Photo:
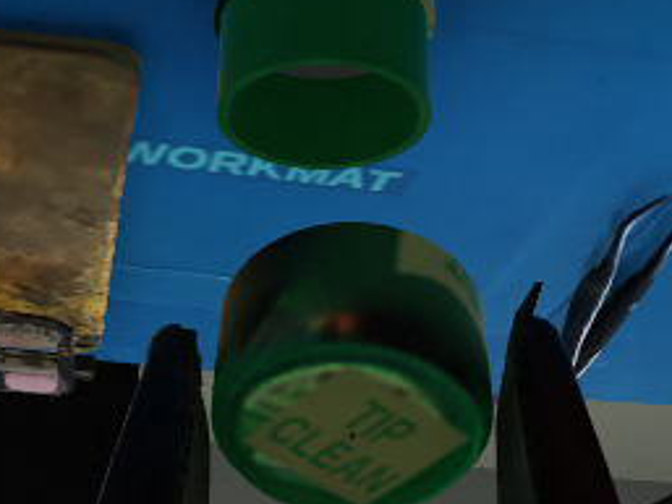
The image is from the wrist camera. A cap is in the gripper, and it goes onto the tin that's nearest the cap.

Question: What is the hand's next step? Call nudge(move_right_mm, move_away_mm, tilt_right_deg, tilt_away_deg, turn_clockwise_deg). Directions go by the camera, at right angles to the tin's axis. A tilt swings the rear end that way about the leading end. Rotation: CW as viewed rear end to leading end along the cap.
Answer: nudge(-3.3, -1.5, 1, 27, 0)

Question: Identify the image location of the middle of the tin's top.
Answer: (323, 118)

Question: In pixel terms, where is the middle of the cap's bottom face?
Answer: (352, 326)

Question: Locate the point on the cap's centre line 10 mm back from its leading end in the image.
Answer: (352, 388)

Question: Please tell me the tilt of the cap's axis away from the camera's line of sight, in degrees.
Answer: 41.6

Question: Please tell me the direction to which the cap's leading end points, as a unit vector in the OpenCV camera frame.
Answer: [-0.02, -0.58, 0.81]

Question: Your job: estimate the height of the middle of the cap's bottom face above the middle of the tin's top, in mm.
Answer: 27

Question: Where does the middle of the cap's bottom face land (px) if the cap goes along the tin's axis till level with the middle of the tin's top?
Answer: (350, 124)
